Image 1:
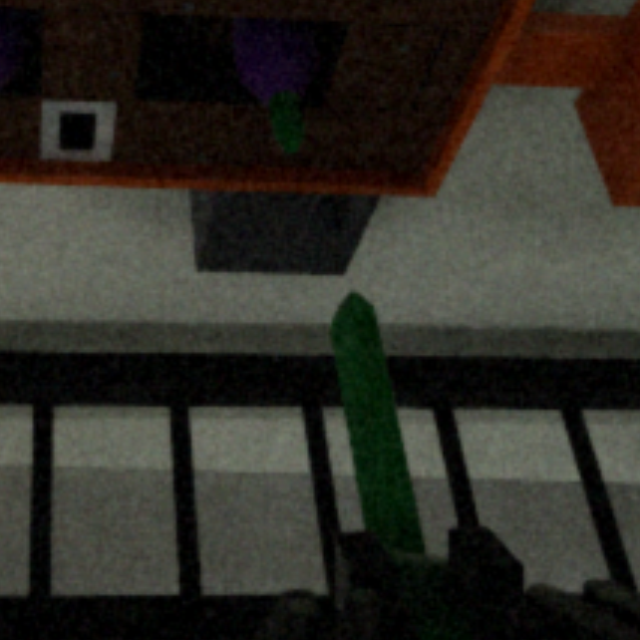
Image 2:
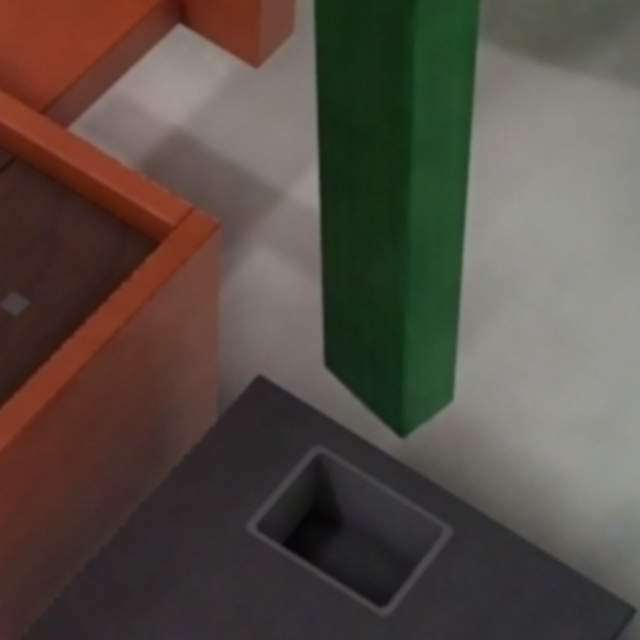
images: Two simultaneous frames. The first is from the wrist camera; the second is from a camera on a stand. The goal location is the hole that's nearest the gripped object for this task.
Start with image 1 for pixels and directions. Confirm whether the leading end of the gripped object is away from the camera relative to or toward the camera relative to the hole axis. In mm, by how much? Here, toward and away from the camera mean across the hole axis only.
away, 1.9 mm
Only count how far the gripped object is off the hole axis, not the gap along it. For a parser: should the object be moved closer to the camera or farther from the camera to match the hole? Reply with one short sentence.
It should be moved closer to the camera.
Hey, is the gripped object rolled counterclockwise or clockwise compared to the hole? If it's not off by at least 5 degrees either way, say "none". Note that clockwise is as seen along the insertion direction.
clockwise
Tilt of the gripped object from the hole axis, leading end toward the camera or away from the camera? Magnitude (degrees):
away, 4.3 degrees
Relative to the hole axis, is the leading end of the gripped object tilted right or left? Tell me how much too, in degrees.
left, 0.5 degrees
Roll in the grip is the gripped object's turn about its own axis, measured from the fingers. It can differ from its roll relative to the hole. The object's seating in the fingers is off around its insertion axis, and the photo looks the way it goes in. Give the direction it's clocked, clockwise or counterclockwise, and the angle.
clockwise, 20.7°
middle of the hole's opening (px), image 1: [335, 210]
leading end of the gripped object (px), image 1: [348, 298]
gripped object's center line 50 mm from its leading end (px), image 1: [388, 509]
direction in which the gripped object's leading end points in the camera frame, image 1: [-0.02, -0.75, 0.66]
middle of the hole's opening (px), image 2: [350, 528]
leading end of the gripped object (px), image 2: [388, 413]
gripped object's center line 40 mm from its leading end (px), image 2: [394, 96]
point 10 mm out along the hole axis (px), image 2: [358, 476]
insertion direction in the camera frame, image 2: [-0.21, 0.50, 0.84]
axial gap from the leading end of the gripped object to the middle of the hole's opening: 22.8 mm
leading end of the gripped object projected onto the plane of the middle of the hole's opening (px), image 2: [368, 540]
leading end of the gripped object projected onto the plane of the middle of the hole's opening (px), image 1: [333, 216]
